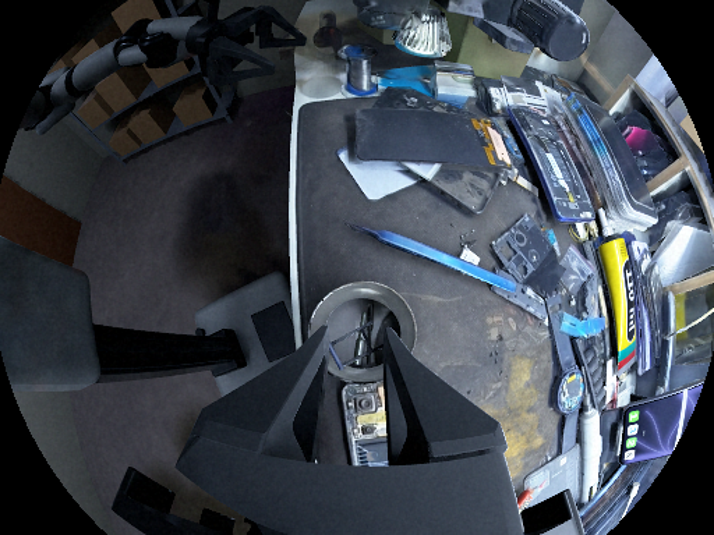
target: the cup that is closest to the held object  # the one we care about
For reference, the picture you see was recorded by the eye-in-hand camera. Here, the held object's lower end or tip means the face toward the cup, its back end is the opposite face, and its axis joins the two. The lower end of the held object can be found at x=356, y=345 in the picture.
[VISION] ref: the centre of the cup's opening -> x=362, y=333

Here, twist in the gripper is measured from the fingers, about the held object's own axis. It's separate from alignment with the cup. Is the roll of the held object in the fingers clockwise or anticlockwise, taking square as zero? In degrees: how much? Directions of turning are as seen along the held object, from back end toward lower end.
29.5° anticlockwise

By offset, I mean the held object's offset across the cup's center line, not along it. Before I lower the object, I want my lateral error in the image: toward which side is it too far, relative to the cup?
The left.

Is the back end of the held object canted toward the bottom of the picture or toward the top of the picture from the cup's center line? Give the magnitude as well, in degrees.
Can't tell exactly from this view: somewhere between 40.0° up and 26.0° down. A closer look or another angle would help.

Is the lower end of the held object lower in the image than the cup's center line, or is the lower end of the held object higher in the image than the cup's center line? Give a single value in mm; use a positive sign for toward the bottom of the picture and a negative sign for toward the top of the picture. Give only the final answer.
6.3

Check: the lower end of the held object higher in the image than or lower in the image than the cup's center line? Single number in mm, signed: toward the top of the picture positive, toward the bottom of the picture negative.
-6.3

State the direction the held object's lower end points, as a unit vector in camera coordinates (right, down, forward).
[0.01, 0.47, 0.88]

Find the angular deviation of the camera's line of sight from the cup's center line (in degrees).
0.5

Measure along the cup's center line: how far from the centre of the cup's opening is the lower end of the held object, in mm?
Hard to tell when looking along the axis: about 0 to 13 mm. A look from the side would help.

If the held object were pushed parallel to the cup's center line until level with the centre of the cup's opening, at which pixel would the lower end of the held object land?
x=356, y=345
